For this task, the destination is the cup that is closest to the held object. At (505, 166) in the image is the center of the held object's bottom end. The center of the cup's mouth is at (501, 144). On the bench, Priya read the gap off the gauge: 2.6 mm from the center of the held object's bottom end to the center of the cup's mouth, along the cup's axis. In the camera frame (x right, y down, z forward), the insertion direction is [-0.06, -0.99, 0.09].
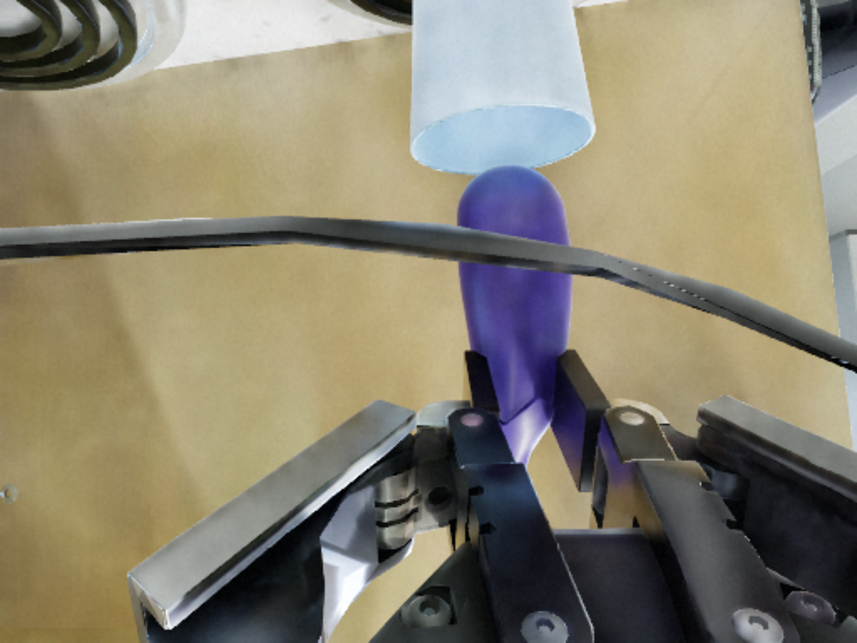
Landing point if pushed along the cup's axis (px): (504, 157)
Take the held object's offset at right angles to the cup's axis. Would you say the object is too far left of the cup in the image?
No
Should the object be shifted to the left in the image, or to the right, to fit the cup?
It should be shifted to the left.
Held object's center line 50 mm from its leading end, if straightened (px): (519, 343)
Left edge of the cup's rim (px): (414, 154)
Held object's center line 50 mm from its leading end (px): (517, 343)
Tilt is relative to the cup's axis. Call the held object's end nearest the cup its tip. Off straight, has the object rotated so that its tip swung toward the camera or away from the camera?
Toward the camera
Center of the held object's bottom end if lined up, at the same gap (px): (502, 153)
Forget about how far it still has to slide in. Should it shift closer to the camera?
Yes
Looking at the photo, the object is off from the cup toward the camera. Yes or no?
No
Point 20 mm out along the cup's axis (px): (507, 218)
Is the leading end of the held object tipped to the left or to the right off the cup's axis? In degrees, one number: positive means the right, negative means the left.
0
